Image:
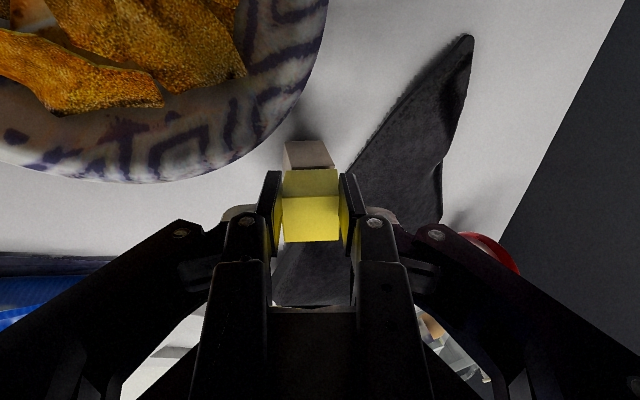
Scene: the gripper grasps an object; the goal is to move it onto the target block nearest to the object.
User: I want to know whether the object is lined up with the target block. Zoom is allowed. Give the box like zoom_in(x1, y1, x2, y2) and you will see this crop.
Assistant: zoom_in(260, 150, 360, 250)
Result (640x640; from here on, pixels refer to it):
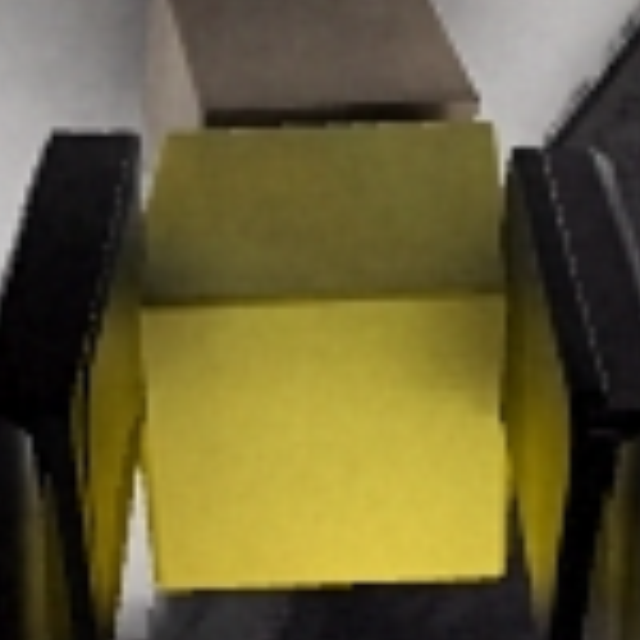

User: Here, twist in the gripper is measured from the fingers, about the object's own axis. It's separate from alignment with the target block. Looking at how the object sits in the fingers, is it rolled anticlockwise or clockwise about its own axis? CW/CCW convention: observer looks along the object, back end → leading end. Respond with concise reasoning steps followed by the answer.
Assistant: Across its leading end, its midline runs from (173,267) to (492,256)
Square in the fingers, that would run from (172,262) to (491,262)
So it's rolled about 2° anticlockwise
Final answer: anticlockwise

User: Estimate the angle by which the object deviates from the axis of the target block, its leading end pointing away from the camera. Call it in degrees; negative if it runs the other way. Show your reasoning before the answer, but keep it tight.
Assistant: Leading end at (332,262)
20 mm back along its center line: (336,388)
If it were straight, that would be at (395,415)
The difference has a component of 39.1 px nearer to the camera
At about 7.75 px/mm, that's 39.1 / 7.75 = 5.0 mm
Its back end leans asin(5.0 / 20) = 14° that way, so its leading end points further from the camera
Final answer: 14

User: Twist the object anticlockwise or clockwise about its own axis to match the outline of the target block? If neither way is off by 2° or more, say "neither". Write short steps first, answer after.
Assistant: Across its leading end, its midline runs from (173,267) to (492,256)
Matched to the target block, that would run from (172,248) to (490,275)
So it's rolled about 8° anticlockwise
Final answer: clockwise

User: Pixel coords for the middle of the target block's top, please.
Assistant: (332,197)

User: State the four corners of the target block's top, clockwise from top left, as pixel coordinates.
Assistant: (202,111), (486,96), (445,272), (184,294)

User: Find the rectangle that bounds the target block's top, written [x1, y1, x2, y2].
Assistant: [184, 96, 486, 294]

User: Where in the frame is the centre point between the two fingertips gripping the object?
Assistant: (324,245)

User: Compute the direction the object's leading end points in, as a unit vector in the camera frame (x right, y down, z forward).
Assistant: [-0.04, -0.55, 0.83]

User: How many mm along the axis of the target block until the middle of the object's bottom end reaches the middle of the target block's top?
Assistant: 7.1 mm

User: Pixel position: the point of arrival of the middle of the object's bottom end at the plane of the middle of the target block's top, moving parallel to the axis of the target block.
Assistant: (313,214)
